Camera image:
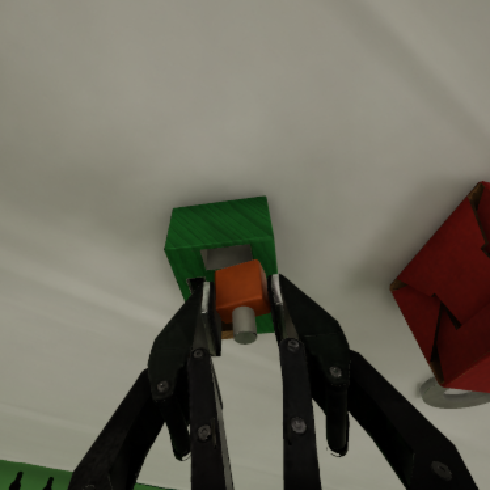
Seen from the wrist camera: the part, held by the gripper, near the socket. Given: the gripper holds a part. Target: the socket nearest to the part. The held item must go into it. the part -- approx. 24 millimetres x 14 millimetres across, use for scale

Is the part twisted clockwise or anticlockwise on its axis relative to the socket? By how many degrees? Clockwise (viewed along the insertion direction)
Anticlockwise, 12 degrees
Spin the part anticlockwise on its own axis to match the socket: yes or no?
No
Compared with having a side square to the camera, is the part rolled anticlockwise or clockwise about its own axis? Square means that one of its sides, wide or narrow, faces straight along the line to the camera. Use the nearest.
Anticlockwise
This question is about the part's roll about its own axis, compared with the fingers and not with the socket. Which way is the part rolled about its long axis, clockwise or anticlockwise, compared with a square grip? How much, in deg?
Anticlockwise, 13 degrees
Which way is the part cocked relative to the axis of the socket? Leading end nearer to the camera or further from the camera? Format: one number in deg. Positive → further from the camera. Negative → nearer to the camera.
1
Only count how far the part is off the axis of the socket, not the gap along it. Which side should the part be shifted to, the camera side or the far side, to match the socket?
The camera side, 3 mm.
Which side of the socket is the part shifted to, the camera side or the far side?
The far side, 3 mm.
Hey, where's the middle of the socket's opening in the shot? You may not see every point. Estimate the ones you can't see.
(227, 258)
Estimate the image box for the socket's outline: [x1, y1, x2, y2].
[199, 244, 254, 271]
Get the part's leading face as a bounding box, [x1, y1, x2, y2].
[214, 256, 264, 284]
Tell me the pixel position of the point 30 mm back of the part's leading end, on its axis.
(244, 325)
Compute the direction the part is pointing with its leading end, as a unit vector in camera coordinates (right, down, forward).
[-0.01, -0.56, 0.83]
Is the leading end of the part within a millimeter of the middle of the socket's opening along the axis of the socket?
No
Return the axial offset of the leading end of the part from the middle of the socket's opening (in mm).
6 mm
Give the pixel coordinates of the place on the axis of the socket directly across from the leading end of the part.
(227, 267)
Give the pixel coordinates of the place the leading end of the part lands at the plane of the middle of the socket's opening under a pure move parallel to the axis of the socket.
(239, 262)
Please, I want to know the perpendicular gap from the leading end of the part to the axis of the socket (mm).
7 mm
